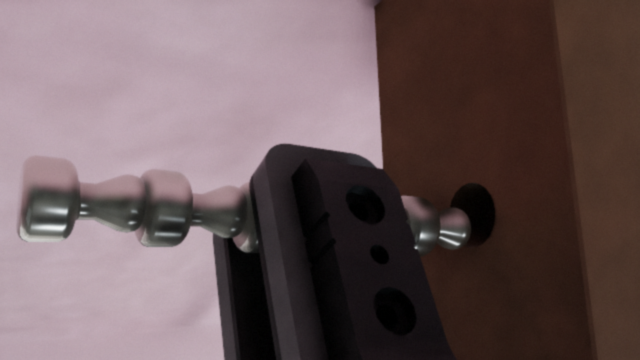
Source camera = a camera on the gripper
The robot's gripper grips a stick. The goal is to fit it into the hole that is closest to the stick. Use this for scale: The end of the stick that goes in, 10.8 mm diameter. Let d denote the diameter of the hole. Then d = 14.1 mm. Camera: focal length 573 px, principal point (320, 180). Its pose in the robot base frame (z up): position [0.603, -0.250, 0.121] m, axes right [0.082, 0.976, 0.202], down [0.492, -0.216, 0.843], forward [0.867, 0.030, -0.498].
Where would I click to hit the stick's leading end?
(459, 228)
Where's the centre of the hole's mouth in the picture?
(471, 215)
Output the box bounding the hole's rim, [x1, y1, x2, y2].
[449, 182, 495, 247]
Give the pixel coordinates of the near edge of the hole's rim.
(495, 215)
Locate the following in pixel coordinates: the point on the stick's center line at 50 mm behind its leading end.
(235, 218)
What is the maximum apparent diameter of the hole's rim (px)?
65 px
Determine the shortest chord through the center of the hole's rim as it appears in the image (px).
46 px
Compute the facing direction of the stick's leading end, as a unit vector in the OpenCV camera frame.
[0.86, 0.08, 0.50]
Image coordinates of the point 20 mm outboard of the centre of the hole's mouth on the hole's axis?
(395, 210)
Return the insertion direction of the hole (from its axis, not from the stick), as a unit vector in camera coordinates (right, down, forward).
[0.88, 0.07, 0.48]
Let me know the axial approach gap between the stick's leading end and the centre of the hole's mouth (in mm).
4.9 mm
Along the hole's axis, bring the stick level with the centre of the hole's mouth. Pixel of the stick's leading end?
(476, 229)
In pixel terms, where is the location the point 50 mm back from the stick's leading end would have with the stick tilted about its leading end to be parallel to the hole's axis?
(232, 219)
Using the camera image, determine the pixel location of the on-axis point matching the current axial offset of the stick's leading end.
(453, 214)
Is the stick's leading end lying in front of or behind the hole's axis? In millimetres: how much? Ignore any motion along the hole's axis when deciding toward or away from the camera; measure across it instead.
In front, 1.9 mm
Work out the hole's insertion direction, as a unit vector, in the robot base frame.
[0.52, 0.85, 0.00]
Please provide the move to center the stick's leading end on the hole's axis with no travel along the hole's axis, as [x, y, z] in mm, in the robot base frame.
[0.1, -0.1, -3.6]
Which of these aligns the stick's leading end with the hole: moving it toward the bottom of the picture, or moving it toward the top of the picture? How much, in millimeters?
Up, 3.0 mm
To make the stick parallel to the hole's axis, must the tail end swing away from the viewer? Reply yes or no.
Yes
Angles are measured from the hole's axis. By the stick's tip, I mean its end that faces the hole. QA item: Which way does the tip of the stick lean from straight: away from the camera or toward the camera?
The tip leans 2° away from the camera.
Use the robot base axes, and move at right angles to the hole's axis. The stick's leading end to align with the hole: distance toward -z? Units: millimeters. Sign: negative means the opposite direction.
+3.6
